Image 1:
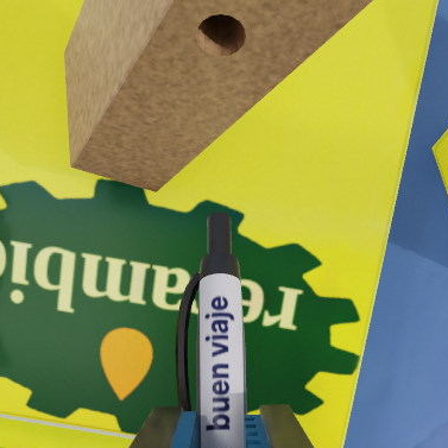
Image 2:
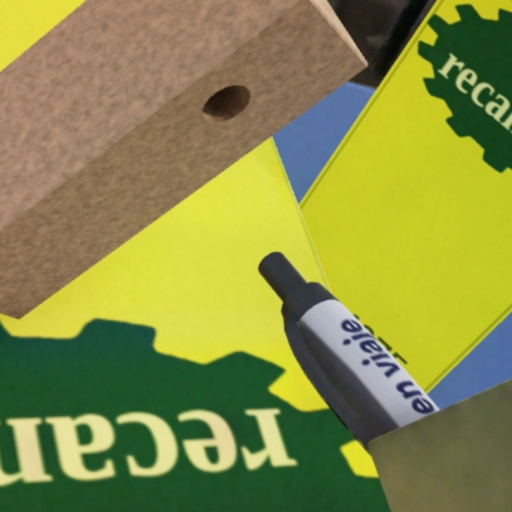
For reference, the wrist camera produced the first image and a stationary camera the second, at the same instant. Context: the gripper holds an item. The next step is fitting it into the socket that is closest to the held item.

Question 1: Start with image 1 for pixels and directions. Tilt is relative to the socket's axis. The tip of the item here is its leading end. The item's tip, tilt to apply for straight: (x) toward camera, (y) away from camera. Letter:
x

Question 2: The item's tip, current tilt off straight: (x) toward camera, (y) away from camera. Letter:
y

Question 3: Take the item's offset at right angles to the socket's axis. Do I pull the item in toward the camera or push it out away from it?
Pull it in toward the camera, 8.8 mm.

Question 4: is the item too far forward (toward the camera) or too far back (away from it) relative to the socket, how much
too far back, 8.8 mm
